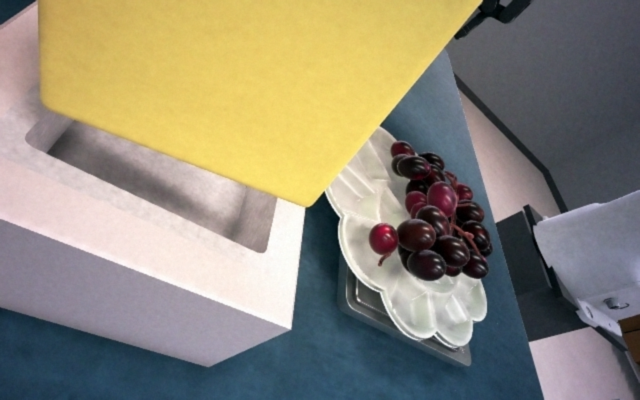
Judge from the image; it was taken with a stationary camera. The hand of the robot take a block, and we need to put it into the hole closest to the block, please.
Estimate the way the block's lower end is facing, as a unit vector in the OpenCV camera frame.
[-0.50, 0.57, 0.65]

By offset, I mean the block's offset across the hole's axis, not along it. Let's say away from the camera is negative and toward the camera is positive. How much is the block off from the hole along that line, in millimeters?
+3.4 mm

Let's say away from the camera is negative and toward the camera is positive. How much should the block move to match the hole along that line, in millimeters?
-3.4 mm

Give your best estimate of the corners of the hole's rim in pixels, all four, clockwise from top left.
(135, 17), (291, 124), (266, 257), (19, 141)

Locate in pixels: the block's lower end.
(218, 93)

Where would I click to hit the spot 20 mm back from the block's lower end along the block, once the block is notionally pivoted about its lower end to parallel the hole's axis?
(251, 49)

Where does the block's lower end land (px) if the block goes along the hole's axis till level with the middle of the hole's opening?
(189, 133)

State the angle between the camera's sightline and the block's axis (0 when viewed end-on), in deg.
54

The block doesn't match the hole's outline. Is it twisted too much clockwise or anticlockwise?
anticlockwise

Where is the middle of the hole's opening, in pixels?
(197, 130)

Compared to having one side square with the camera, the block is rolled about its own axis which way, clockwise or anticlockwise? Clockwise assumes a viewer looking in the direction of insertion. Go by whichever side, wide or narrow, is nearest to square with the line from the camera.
Anticlockwise

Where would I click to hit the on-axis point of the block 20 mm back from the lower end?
(241, 41)
